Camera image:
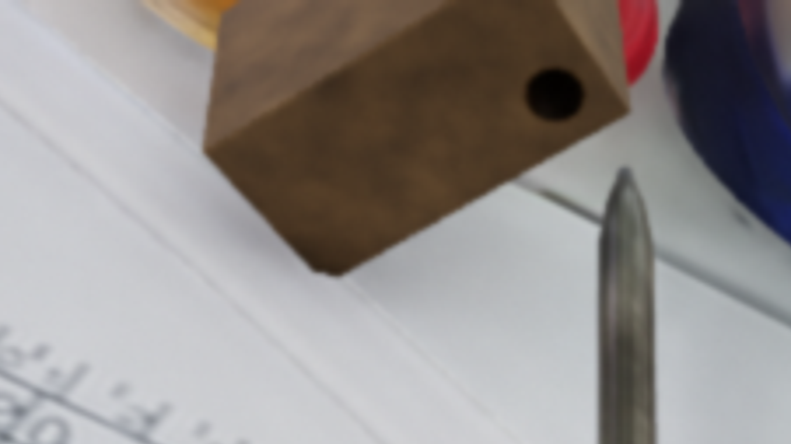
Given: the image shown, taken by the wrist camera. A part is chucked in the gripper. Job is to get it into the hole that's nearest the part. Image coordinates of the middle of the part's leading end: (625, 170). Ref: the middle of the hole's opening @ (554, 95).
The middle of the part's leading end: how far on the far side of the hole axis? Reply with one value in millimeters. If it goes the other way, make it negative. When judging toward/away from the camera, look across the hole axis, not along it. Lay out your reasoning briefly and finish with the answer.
Leading end at (625, 170), hole at (554, 95)
Gap along the axis ≈ 21.3 mm
Pushed straight in, it lands at (613, 71)
Its miss has a component of 19.0 px nearer to the camera
Scale that way ≈ 7.31 px/mm
Offset = 19.0 / 7.31 = 2.6 mm
=> -2.6
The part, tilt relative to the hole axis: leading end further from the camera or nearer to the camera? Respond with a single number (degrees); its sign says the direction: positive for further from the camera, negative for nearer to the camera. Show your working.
If it were straight, the part would be seen about 34° from end-on
It's seen about 43° from end-on
Its tail end leans 43 - 34 = 9° further from the camera, so its leading end points nearer to the camera
=> -9
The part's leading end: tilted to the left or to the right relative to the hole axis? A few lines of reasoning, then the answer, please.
Leading end at (625, 170)
30 mm back along its center line: (622, 367)
If it were straight, that would be at (644, 332)
The difference has a component of 24.6 px to the left
At about 9.25 px/mm, that's 24.6 / 9.25 = 2.7 mm
Its tail end leans asin(2.7 / 30) = 5° that way, so its leading end points to the right
=> right
